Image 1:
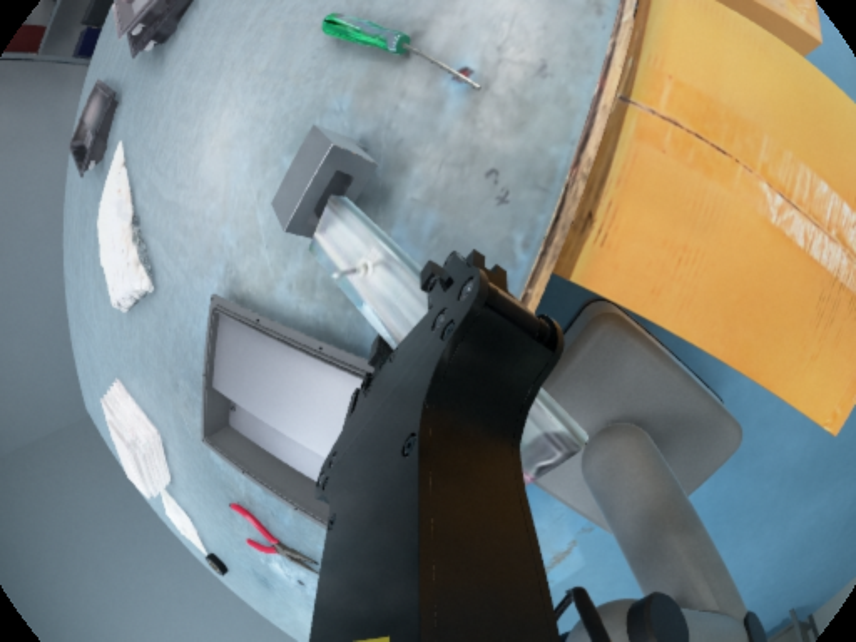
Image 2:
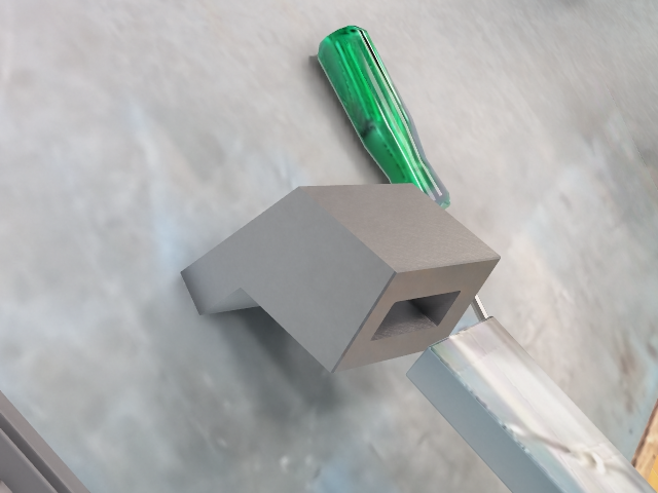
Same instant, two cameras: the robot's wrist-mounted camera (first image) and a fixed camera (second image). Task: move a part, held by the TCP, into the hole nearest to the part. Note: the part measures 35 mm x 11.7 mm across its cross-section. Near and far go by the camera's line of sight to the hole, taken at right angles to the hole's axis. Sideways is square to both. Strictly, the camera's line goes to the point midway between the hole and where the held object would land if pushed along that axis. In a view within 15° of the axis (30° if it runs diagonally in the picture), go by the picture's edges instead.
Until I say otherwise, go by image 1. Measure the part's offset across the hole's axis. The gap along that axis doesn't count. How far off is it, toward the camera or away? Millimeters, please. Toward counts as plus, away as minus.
-1 mm

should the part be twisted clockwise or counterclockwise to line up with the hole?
clockwise

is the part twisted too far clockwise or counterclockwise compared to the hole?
counterclockwise

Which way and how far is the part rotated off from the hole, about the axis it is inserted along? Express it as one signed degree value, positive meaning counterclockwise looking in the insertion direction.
+6°

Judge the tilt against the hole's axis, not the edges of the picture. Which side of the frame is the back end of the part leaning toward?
Right

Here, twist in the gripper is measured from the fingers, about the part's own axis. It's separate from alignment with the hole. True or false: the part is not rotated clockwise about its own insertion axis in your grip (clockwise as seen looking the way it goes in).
True

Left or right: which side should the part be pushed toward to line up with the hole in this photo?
right

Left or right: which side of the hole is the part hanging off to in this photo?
left

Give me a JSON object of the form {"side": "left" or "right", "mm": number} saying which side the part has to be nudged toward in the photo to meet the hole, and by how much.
{"side": "right", "mm": 9}

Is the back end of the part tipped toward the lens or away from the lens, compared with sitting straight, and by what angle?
Away from the lens, 5°

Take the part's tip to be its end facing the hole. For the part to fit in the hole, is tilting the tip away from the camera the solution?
Yes

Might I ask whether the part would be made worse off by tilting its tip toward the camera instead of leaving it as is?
Yes
